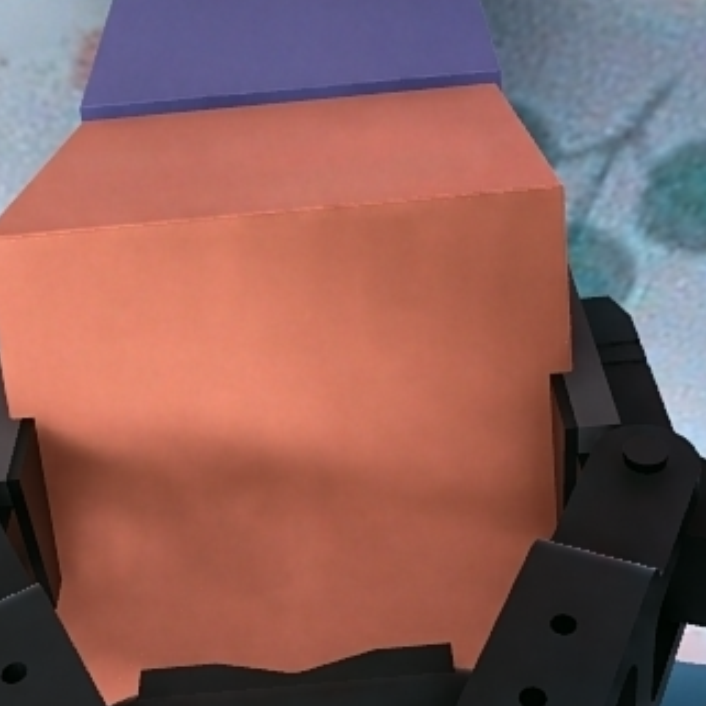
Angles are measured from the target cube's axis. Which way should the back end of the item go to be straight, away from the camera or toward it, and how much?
Away from the camera, 15 degrees.

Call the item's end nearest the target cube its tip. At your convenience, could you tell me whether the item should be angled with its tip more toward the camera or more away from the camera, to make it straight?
Toward
